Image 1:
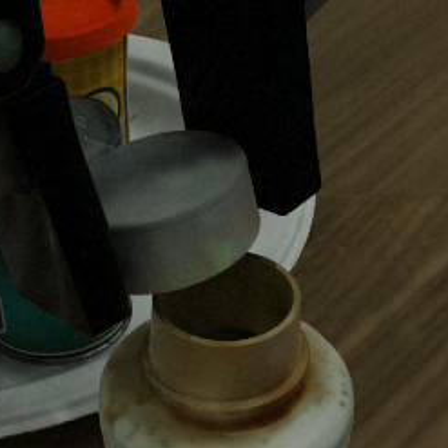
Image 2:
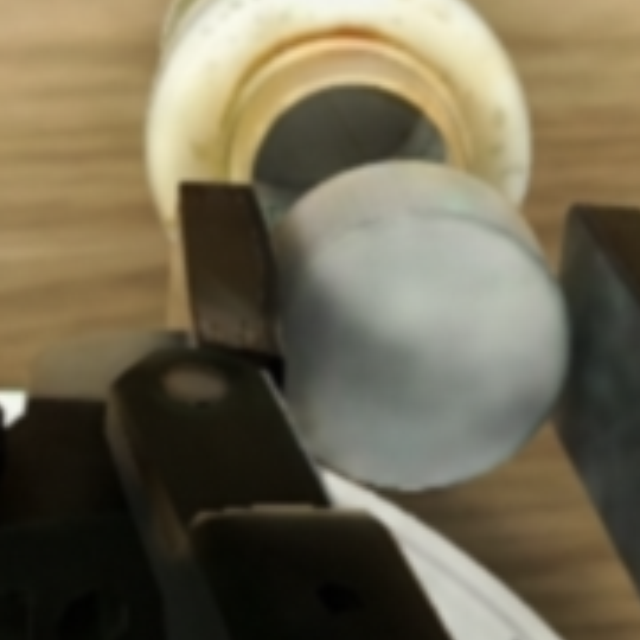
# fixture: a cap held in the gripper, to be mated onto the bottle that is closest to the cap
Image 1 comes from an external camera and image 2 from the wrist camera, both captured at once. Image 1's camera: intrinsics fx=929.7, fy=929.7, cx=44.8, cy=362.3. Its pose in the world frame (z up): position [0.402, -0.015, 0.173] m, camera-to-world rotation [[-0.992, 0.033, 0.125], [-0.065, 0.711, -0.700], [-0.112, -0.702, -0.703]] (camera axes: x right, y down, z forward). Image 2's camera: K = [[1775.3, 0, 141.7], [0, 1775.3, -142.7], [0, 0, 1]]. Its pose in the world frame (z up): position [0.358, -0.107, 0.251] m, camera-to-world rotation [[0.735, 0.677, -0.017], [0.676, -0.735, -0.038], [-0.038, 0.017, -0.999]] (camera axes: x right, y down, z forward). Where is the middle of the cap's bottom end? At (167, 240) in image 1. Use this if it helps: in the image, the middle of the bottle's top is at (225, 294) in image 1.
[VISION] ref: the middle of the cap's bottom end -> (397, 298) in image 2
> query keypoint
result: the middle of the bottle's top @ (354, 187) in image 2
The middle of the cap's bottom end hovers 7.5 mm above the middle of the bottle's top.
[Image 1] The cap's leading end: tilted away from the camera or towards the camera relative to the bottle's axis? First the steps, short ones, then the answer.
If it were straight, the cap would be seen about 52° from end-on
It's seen about 57° from end-on
Its back end leans 57 - 52 = 5° away from the camera, so its leading end points towards the camera
So: Towards
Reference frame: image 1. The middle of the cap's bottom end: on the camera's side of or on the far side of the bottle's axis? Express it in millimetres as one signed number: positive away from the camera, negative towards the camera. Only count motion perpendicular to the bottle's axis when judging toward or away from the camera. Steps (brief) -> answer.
Image 1: leading end at (167, 240), bottle at (225, 294)
Image 2: leading end at (397, 298), bottle at (354, 187)
Let g be the gap along the axis, d the offset away from image 1's camera, and s the offset to the right in image 1
s ≈ -8.7 mm
In image 1 it looks 7.9 mm out along the axis: 0.75 g + 0.66 d + 0.03 s = 7.9
In image 2 it looks -0.2 mm across the axis (right is positive): -0.92 d - 0.38 s = -0.2
Solving: g = 7.5 mm, d = 3.8 mm
So: +3.8
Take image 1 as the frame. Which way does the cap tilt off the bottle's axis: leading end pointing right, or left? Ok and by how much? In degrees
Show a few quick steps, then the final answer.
Leading end at (167, 240)
10 mm back along its center line: (153, 183)
If it were straight, that would be at (166, 185)
The difference has a component of 13.2 px left
At about 7.02 px/mm, that's 13.2 / 7.02 = 1.9 mm
Its back end leans asin(1.9 / 10) = 11° that way, so its leading end points right
So: Right, 11°
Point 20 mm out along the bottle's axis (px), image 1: (229, 184)
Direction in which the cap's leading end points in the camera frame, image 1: [0.29, 0.74, 0.61]
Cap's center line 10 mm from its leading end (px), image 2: (418, 349)
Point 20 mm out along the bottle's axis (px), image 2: (373, 233)
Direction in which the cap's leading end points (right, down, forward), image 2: [-0.04, -0.20, 0.98]
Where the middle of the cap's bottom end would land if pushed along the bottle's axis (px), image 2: (389, 277)
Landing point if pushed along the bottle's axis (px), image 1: (168, 279)
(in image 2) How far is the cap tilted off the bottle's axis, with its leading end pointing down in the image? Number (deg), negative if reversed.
-11
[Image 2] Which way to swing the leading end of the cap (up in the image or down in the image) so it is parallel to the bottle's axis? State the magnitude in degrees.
Down, 11°
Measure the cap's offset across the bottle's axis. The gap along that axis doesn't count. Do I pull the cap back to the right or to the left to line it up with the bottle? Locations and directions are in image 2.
left
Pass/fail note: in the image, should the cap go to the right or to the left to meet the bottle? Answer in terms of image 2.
To the left
